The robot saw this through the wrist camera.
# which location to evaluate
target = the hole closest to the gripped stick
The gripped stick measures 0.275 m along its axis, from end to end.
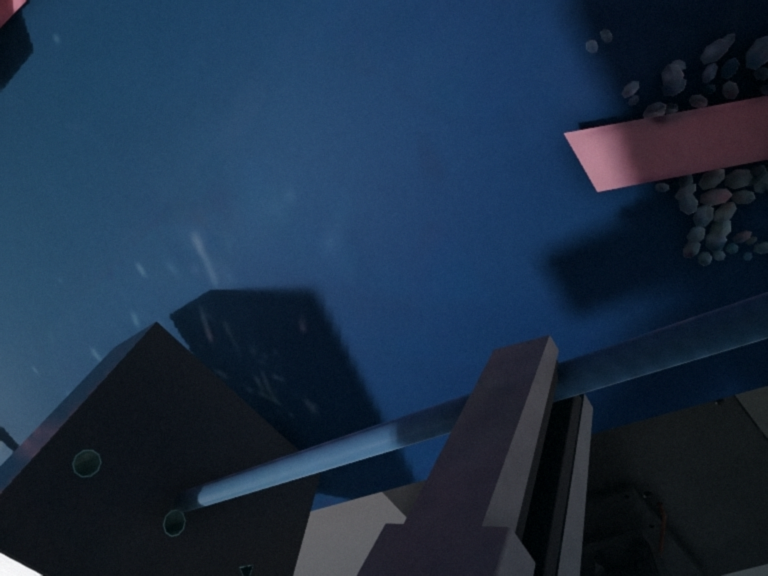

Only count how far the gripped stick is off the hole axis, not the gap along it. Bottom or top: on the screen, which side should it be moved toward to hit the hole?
bottom
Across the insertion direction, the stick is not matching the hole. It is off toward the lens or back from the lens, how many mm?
Back from the lens, 2.4 mm.
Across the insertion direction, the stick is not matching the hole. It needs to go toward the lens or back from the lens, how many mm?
Toward the lens, 2.4 mm.
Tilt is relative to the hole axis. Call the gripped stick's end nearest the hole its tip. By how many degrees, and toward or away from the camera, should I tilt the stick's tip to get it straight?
4.7 degrees, toward the camera.
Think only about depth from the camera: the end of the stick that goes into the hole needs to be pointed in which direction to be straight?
Toward the camera
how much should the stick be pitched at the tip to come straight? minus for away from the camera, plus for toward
+4.7°
